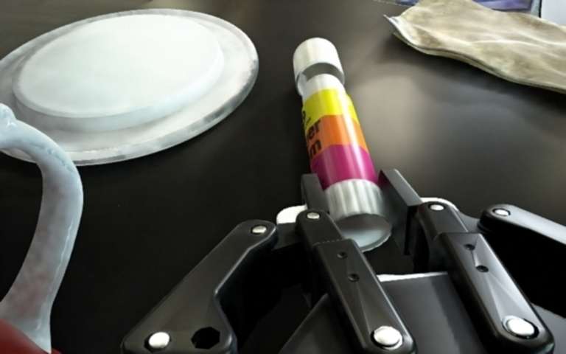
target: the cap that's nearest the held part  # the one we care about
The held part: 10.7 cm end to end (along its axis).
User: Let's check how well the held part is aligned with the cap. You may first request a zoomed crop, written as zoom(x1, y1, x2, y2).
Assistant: zoom(230, 30, 430, 230)
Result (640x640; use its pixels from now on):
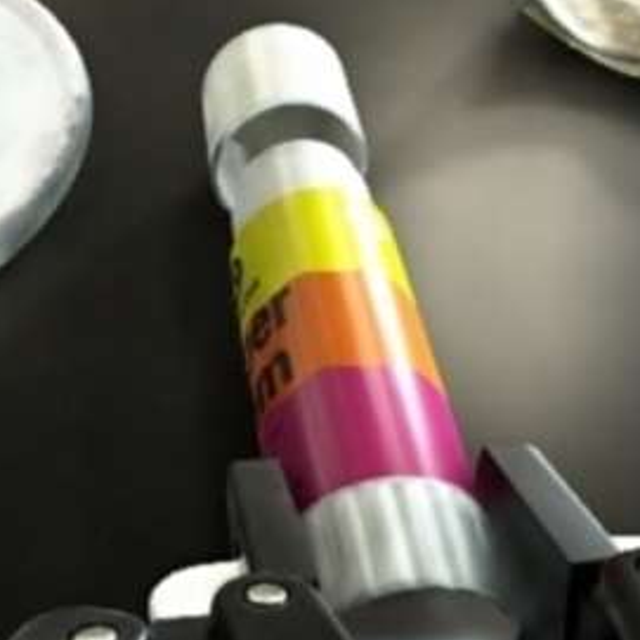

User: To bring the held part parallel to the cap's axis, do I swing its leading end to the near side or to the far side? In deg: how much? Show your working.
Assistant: If it were straight, the held part would be seen about 35° from end-on
It's seen about 35° from end-on
Its rear end leans 35 - 35 = 0°
So: 0°

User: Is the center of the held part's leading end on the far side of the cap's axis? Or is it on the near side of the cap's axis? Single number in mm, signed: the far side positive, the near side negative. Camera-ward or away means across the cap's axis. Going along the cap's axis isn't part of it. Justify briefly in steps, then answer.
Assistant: Leading end at (295, 193), cap at (289, 168)
Gap along the axis ≈ 5.7 mm
Pushed straight in, it lands at (292, 177)
Its miss has a component of 9.1 px to the far side
Scale that way ≈ 4.36 px/mm
Offset = 9.1 / 4.36 = 2.1 mm
So: 2.1

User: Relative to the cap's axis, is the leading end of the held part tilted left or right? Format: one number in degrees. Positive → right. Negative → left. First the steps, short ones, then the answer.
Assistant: Leading end at (295, 193)
50 mm back along its center line: (338, 365)
If it were straight, that would be at (332, 368)
The difference has a component of 6.3 px right
At about 6.18 px/mm, that's 6.3 / 6.18 = 1.0 mm
Its rear end leans asin(1.0 / 50) = 1° that way, so its leading end points left
So: -1

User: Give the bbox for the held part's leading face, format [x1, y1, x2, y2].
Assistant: [233, 138, 357, 245]

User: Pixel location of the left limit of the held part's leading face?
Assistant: (235, 209)

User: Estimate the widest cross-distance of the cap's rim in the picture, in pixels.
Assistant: 146

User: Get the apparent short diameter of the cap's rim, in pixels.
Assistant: 122

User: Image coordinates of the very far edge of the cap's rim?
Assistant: (301, 226)

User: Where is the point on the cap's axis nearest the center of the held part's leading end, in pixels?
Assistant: (292, 185)
